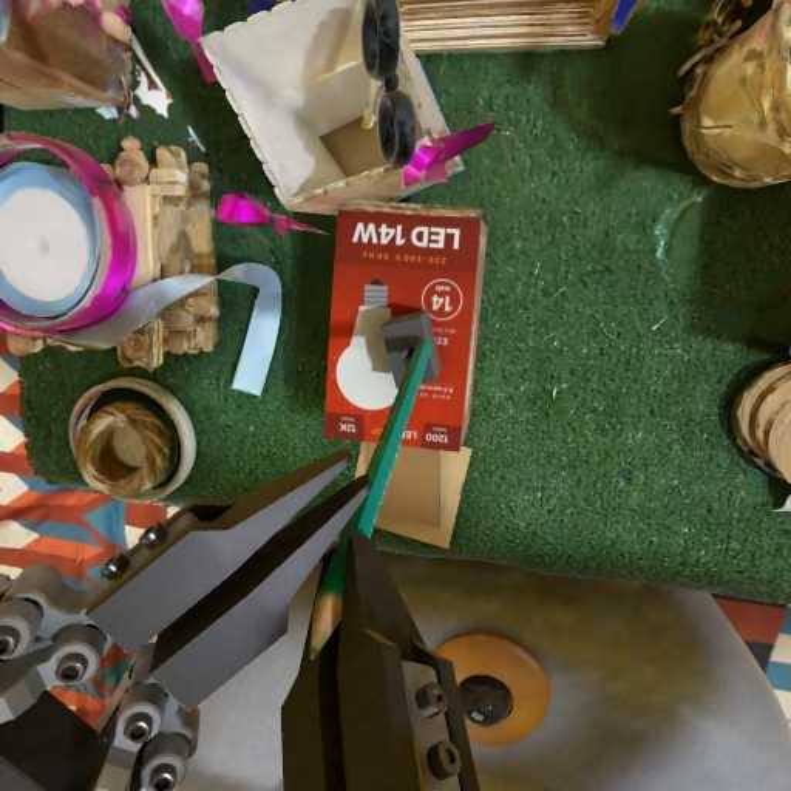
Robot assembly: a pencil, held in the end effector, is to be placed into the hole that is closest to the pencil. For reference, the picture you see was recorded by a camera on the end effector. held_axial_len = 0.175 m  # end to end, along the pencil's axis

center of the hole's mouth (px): (411, 358)
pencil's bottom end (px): (423, 347)
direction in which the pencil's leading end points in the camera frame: [0.17, -0.42, 0.89]
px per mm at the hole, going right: 2.1
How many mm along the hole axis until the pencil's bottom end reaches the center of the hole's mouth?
Hard to tell from nearly end-on: about 0 to 25 mm. A look from the side would settle it.
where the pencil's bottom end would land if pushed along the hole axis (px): (425, 344)
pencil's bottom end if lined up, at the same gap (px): (409, 361)
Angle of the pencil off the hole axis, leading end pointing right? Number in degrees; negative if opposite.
0
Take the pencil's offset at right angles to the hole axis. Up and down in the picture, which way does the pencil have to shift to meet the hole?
Down
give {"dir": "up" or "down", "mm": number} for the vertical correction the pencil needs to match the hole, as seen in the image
{"dir": "down", "mm": 7}
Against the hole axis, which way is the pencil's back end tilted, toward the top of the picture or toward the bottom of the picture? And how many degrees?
down, 10 deg
